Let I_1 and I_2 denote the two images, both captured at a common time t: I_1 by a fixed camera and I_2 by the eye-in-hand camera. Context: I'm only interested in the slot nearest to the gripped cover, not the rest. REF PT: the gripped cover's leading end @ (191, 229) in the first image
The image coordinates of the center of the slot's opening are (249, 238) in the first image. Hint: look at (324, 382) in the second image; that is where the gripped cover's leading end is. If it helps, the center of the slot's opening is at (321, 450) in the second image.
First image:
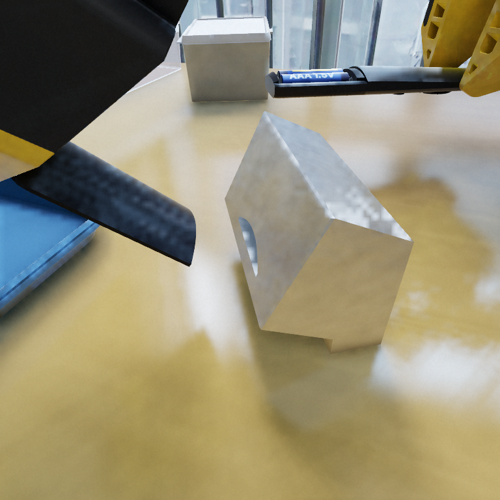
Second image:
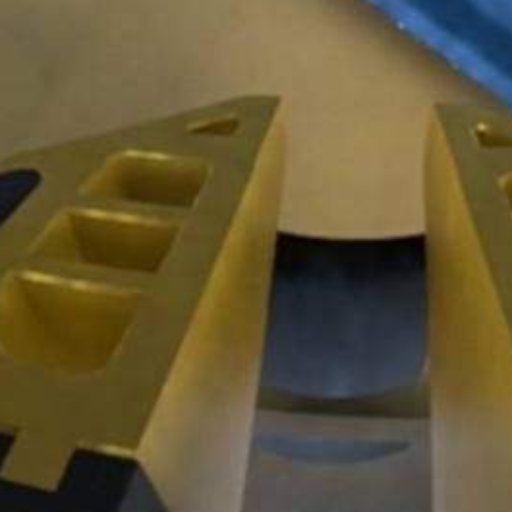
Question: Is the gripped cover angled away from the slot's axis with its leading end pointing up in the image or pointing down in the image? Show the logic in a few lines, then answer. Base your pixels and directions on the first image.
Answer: Leading end at (191, 229)
30 mm back along its center line: (115, 189)
If it were straight, that would be at (106, 209)
The difference has a component of 21.2 px up in the image
At about 2.99 px/mm, that's 21.2 / 2.99 = 7.1 mm
Its back end leans asin(7.1 / 30) = 14° that way, so its leading end points down in the image
Answer: down
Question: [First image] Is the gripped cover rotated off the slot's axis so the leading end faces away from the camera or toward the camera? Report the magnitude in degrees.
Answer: away, 8°
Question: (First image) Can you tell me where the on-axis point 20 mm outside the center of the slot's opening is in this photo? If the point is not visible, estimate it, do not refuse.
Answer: (201, 226)
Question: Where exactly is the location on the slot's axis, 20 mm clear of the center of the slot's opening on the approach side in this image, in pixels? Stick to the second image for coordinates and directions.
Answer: (324, 401)
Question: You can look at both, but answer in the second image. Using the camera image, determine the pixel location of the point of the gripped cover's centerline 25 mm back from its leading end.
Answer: (327, 334)
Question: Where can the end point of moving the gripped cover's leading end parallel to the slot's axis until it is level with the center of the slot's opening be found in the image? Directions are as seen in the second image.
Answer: (320, 442)
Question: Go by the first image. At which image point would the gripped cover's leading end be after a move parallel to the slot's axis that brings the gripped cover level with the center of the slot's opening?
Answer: (247, 242)
